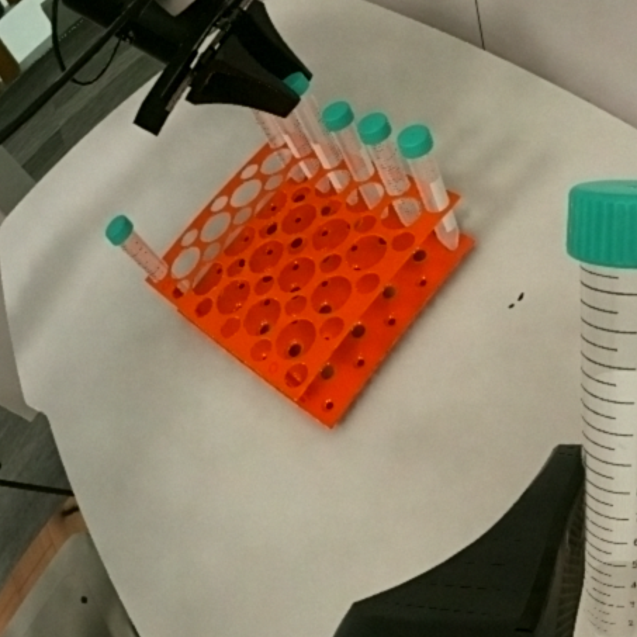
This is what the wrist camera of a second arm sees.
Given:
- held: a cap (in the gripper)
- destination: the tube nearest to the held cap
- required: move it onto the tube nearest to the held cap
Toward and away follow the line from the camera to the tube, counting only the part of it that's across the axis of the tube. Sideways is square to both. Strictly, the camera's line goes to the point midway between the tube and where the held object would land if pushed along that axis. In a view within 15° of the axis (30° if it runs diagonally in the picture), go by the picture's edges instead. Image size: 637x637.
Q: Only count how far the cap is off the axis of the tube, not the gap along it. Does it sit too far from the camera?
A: Yes.
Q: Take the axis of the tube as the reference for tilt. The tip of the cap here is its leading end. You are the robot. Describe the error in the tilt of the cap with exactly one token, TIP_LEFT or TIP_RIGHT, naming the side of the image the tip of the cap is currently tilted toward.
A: TIP_RIGHT
